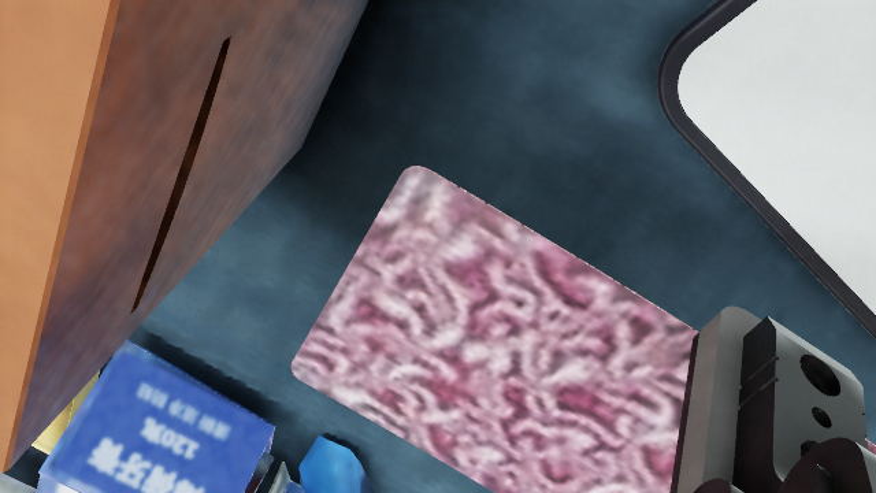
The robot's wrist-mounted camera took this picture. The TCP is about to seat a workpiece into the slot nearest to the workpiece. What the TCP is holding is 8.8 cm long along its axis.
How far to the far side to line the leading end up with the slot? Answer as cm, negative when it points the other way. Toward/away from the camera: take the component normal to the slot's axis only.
-1.19

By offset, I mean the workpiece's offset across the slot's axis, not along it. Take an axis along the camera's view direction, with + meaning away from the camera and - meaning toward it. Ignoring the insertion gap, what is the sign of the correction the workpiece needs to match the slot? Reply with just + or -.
-

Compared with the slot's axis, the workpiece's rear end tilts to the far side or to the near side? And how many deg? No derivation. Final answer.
0.5 deg to the far side

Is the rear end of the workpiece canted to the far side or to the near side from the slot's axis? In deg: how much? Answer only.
0.5 deg to the far side
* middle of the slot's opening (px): [178, 190]
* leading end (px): [341, 276]
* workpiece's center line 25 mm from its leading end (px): [468, 353]
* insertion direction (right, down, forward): [-0.85, -0.53, -0.04]
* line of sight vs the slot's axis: 76.5 deg
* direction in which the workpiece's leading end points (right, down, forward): [-0.85, -0.52, -0.05]
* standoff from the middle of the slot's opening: 2.77 cm
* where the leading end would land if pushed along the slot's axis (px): [199, 189]
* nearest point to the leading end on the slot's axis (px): [333, 285]
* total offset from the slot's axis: 1.20 cm
